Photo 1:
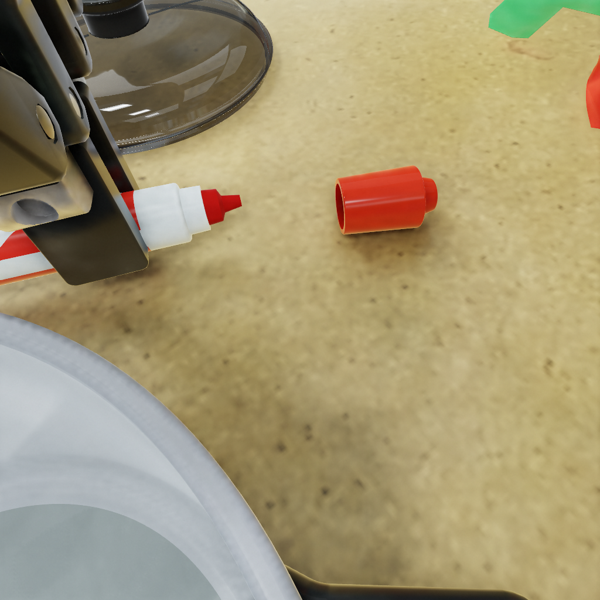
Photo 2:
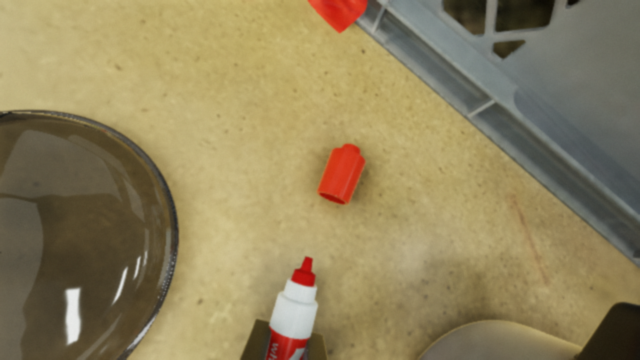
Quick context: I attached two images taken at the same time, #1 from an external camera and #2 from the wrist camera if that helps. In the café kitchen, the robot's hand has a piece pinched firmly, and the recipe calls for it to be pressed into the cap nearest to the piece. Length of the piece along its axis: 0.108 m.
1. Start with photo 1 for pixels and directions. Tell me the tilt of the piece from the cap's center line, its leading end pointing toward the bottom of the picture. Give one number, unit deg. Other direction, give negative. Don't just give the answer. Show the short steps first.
Leading end at (240, 200)
50 mm back along its center line: (57, 239)
If it were straight, that would be at (60, 224)
The difference has a component of 15.1 px toward the bottom of the picture
At about 3.79 px/mm, that's 15.1 / 3.79 = 4.0 mm
Its back end leans asin(4.0 / 50) = 5° that way, so its leading end points toward the top of the picture
Final answer: -5
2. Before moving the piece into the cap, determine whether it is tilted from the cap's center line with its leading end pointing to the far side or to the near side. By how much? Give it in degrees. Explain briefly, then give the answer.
If it were straight, the piece would be seen about 93° from end-on
It's seen about 88° from end-on
Its back end leans 93 - 88 = 5° to the near side, so its leading end points to the far side
Final answer: 5 deg to the far side
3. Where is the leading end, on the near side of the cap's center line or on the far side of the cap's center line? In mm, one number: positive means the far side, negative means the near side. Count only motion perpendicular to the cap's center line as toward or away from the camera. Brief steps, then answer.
Photo 1: leading end at (240, 200), cap at (339, 206)
Photo 2: leading end at (309, 257), cap at (332, 198)
Let g be the gap along the axis, d the offset away from photo 1's camera, and s the offset downward in photo 1
s ≈ -5.4 mm
In photo 1 it looks 27.3 mm out along the axis: 0.99 g + 0.15 d = 27.3
In photo 2 it looks 0.0 mm across the axis (right is positive): -0.82 d + 0.58 s = 0.0
Solving: g = 28.2 mm, d = -3.8 mm
Final answer: -3.8
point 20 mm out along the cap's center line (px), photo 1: (272, 215)
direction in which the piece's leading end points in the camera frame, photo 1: [0.97, -0.23, 0.11]
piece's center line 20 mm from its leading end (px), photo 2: (295, 309)
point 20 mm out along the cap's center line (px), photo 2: (316, 238)
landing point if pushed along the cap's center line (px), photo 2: (333, 195)
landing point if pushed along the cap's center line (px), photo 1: (339, 187)
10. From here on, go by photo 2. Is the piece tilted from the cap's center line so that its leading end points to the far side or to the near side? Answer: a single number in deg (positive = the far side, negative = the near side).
-1
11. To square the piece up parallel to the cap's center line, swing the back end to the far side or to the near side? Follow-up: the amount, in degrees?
1 deg to the near side
